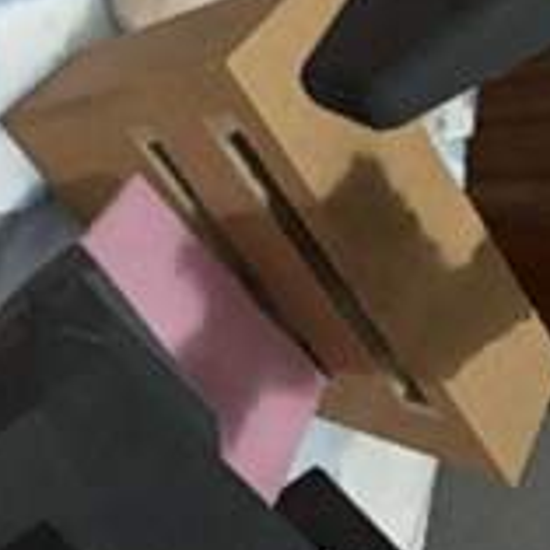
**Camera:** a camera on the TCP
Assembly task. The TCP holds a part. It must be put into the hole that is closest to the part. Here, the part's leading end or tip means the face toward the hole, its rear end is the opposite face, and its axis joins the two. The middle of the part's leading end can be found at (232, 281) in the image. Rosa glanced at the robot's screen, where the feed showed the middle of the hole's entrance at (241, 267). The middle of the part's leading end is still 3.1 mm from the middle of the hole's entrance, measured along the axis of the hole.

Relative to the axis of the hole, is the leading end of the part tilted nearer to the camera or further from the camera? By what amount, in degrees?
5° further

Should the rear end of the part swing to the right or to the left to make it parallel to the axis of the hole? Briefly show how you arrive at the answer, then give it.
Leading end at (232, 281)
20 mm back along its center line: (189, 355)
If it were straight, that would be at (179, 351)
The difference has a component of 10.6 px to the right
At about 4.84 px/mm, that's 10.6 / 4.84 = 2.2 mm
Its rear end leans asin(2.2 / 20) = 6° that way, so its leading end points to the left
So: Left

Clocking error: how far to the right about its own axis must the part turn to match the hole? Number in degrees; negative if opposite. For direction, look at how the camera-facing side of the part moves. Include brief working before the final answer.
Across its leading end, its midline runs from (134, 175) to (322, 376)
Matched to the hole, that would run from (142, 172) to (311, 375)
So it's rolled about 6° to the left
So: 6

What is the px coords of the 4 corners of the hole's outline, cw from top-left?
(137, 143), (158, 140), (336, 381), (310, 374)

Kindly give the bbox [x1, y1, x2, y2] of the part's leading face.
[129, 173, 327, 376]

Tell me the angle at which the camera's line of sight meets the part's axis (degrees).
63

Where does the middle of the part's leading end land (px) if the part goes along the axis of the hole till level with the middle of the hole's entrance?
(240, 270)
